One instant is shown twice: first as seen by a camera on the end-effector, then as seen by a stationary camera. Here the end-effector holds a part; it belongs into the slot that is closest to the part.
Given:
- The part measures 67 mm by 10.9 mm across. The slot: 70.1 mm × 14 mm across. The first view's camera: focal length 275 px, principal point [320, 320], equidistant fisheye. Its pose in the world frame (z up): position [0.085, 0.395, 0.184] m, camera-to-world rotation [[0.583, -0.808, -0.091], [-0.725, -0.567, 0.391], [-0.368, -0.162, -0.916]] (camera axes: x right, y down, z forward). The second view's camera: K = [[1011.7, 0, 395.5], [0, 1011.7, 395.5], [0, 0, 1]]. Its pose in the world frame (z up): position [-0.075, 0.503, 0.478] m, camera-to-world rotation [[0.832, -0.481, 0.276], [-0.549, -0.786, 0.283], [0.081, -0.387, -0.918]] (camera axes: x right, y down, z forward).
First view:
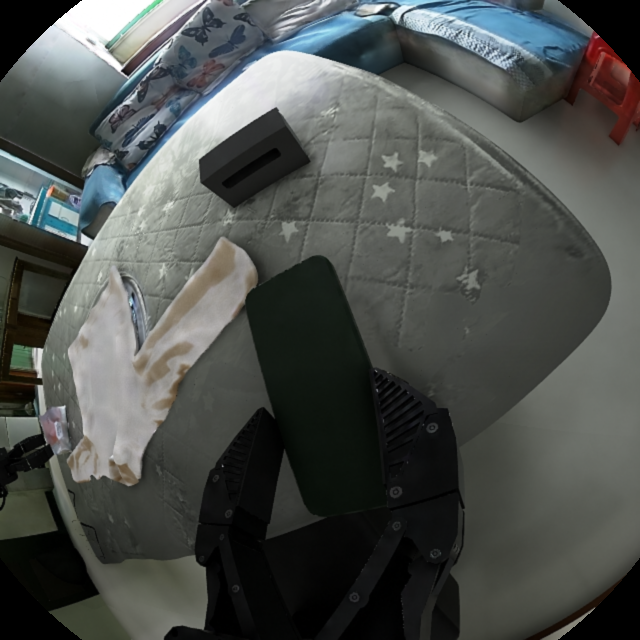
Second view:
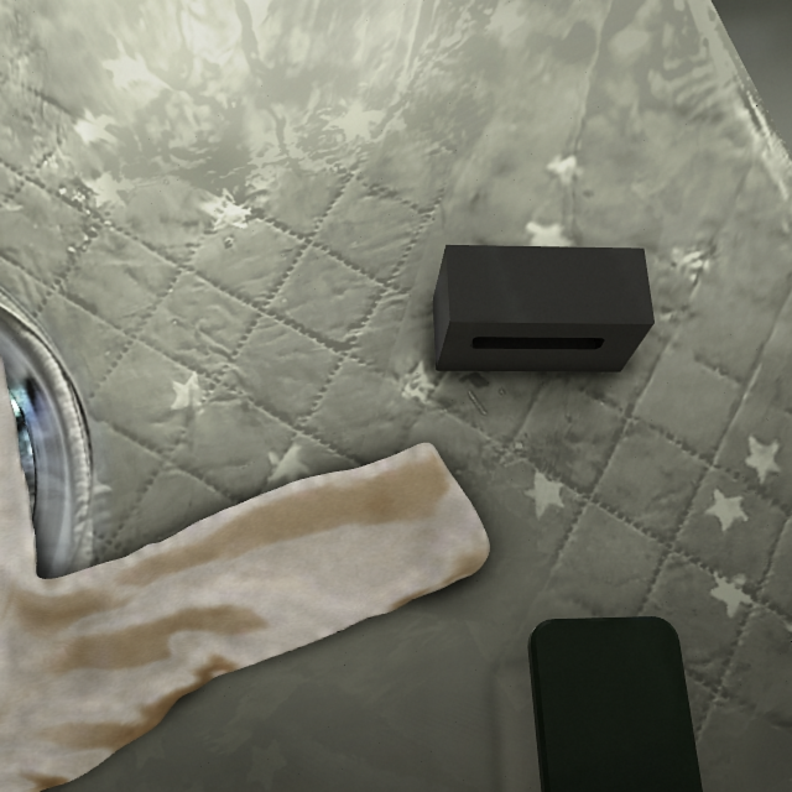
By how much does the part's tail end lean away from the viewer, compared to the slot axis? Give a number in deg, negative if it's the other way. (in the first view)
-2
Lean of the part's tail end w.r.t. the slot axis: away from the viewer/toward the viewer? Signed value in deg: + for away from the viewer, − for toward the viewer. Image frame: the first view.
-2
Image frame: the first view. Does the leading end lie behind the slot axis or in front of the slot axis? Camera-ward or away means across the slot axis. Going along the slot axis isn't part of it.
In front
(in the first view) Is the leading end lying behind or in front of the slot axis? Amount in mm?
In front, 26.1 mm
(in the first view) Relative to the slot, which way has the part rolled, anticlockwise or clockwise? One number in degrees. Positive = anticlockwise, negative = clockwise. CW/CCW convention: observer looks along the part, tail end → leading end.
0
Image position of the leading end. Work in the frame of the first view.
[283, 274]
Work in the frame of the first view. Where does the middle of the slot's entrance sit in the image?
[250, 168]
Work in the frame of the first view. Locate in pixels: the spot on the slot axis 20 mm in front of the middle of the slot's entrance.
[253, 180]
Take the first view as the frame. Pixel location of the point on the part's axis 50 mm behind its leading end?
[304, 343]
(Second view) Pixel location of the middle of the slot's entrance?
[537, 343]
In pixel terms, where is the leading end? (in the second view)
[600, 619]
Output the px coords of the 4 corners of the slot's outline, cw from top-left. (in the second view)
[473, 336], [606, 338], [599, 349], [469, 348]
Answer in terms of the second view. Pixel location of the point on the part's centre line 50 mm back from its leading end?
[615, 736]
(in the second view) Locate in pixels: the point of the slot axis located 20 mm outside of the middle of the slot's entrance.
[540, 378]
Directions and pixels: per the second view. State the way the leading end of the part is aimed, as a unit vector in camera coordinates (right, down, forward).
[-0.04, -0.91, 0.41]
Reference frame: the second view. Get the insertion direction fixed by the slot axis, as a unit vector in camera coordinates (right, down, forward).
[-0.03, -0.92, 0.39]
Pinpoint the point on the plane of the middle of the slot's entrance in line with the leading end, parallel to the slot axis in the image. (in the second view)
[569, 323]
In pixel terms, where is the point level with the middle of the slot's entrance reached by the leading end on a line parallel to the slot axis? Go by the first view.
[247, 149]
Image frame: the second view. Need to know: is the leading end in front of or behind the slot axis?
In front
